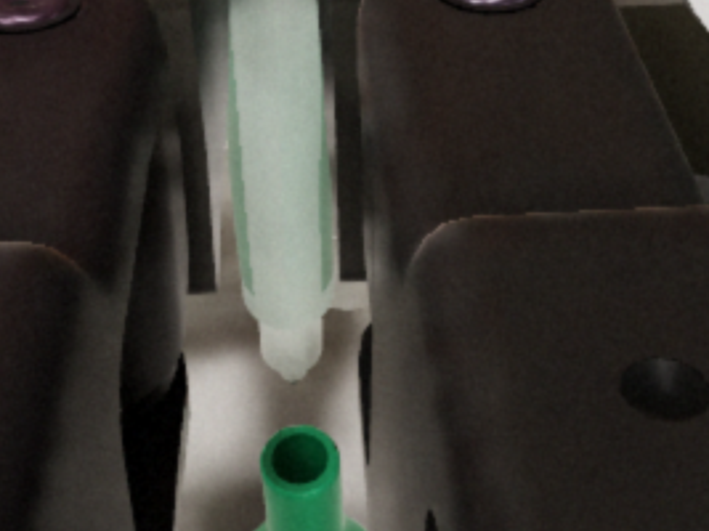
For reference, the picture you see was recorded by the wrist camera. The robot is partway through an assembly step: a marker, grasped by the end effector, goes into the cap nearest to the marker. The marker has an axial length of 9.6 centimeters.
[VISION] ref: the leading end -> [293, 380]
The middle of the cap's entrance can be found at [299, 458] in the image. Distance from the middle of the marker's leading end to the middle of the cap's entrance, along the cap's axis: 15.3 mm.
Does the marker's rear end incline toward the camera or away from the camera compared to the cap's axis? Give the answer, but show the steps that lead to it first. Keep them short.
Leading end at [293, 380]
50 mm back along its center line: [280, 132]
If it were straight, that would be at [266, 93]
The difference has a component of 38.8 px toward the camera
At about 7.83 px/mm, that's 38.8 / 7.83 = 5.0 mm
Its rear end leans asin(5.0 / 50) = 6° that way, so its leading end points away from the camera
Answer: Toward
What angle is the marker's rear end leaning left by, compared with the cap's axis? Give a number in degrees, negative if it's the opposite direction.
-1
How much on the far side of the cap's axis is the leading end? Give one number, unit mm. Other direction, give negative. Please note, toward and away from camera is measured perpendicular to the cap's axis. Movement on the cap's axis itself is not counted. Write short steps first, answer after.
Leading end at [293, 380], cap at [299, 458]
Gap along the axis ≈ 15.3 mm
Pushed straight in, it lands at [299, 446]
Its miss has a component of 12.2 px away from the camera
Scale that way ≈ 7.04 px/mm
Offset = 12.2 / 7.04 = 1.7 mm
Answer: 1.7
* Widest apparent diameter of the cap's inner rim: 57 px
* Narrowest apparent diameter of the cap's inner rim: 50 px
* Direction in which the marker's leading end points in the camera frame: [0.00, 0.61, 0.79]
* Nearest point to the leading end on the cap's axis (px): [293, 393]
